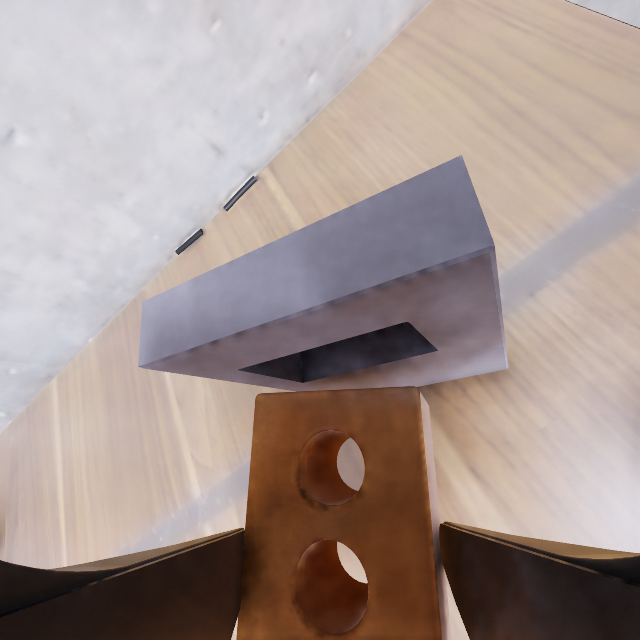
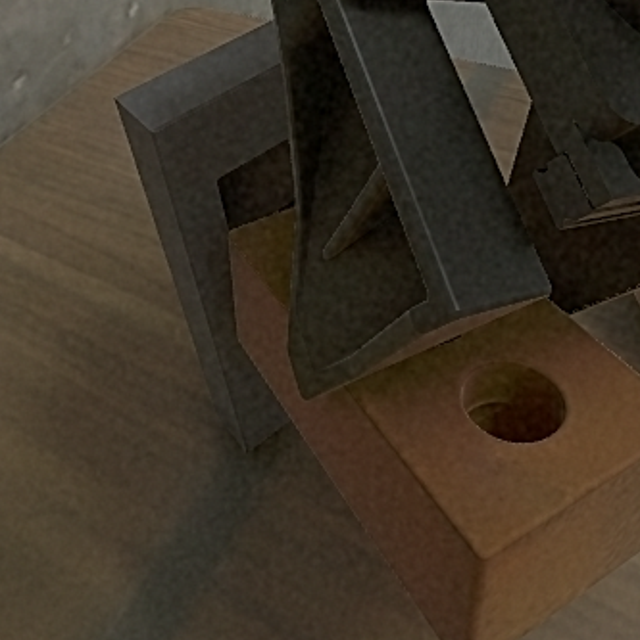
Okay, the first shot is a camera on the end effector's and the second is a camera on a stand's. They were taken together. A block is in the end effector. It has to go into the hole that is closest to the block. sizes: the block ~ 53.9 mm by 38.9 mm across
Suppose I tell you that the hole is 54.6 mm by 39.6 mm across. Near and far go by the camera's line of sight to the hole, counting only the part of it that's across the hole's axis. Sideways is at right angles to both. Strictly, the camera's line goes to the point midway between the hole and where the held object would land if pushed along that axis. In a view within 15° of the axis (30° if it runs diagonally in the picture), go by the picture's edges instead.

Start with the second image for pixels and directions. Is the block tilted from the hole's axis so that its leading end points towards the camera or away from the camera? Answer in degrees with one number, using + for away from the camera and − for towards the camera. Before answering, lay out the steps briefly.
If it were straight, the block would be seen about 54° from end-on
It's seen about 48° from end-on
Its rear end leans 54 - 48 = 6° towards the camera, so its leading end points away from the camera
So: 6
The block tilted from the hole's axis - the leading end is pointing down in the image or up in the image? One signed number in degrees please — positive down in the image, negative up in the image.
-5
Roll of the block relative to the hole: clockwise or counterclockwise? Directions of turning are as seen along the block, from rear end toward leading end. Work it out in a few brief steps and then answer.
Across its leading end, its midline runs from (230, 286) to (391, 222)
Matched to the hole, that would run from (232, 296) to (391, 212)
So it's rolled about 8° clockwise
So: Clockwise
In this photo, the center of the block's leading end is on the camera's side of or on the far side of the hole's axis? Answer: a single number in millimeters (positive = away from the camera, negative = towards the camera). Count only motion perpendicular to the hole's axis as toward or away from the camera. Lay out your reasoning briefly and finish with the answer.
The second image: leading end at (315, 252), hole at (307, 184)
The first image: leading end at (347, 397), hole at (342, 359)
Let g be the gap along the axis, d the offset away from the second image's camera, and s the offset downward in the second image
s ≈ 13.6 mm
In the second image it looks 14.0 mm out along the axis: 0.78 g + 0.63 d - 0.02 s = 14.0
In the first image it looks -0.3 mm across the axis (right is positive): 0.78 d - 0.63 s = -0.3
Solving: g = 9.7 mm, d = 10.6 mm
So: 10.6
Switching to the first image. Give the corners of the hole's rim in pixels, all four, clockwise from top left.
(236, 369), (407, 321), (438, 350), (303, 382)
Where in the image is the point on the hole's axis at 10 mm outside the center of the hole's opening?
(347, 390)
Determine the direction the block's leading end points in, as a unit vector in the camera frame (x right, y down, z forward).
[0.01, -0.94, 0.35]
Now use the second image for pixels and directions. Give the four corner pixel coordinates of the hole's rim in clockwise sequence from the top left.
(216, 179), (372, 89), (381, 188), (241, 280)
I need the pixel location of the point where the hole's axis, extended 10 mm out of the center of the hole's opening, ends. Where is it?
(328, 201)
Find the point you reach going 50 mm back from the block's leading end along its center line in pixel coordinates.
(419, 368)
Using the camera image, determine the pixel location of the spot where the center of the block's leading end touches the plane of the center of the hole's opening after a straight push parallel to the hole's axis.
(294, 234)
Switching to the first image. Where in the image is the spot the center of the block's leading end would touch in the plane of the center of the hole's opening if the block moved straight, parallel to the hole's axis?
(343, 370)
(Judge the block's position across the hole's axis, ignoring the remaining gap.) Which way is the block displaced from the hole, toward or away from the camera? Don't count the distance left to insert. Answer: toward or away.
away
